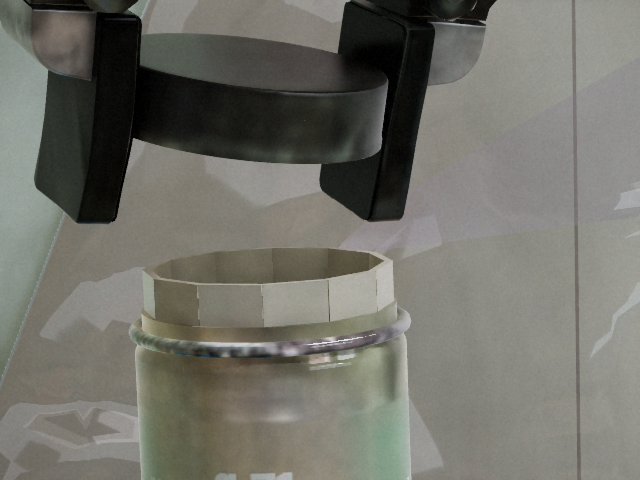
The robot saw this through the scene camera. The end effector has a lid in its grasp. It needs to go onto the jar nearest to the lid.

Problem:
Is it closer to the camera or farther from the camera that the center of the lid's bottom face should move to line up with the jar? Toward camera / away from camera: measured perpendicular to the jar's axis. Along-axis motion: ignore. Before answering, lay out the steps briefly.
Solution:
Bottom at [240, 129], jar at [267, 265]
Gap along the axis ≈ 23.6 mm
Pushed straight on, it lands at [246, 261]
Its miss has a component of 4.1 px farther from the camera
Scale that way ≈ 0.85 px/mm
Offset = 4.1 / 0.85 = 4.8 mm
Answer: closer
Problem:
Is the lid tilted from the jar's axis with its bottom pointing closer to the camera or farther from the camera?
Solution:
farther
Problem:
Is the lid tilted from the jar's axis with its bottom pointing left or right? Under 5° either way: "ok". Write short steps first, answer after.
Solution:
Bottom at [240, 129]
10 mm back along its center line: [247, 74]
If it were straight, that would be at [238, 73]
The difference has a component of 8.8 px right
At about 5.69 px/mm, that's 8.8 / 5.69 = 1.5 mm
Its back end leans asin(1.5 / 10) = 9° that way, so its bottom points left
Answer: left
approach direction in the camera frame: [0.04, 0.99, 0.14]
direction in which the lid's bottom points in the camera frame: [-0.12, 0.96, 0.25]
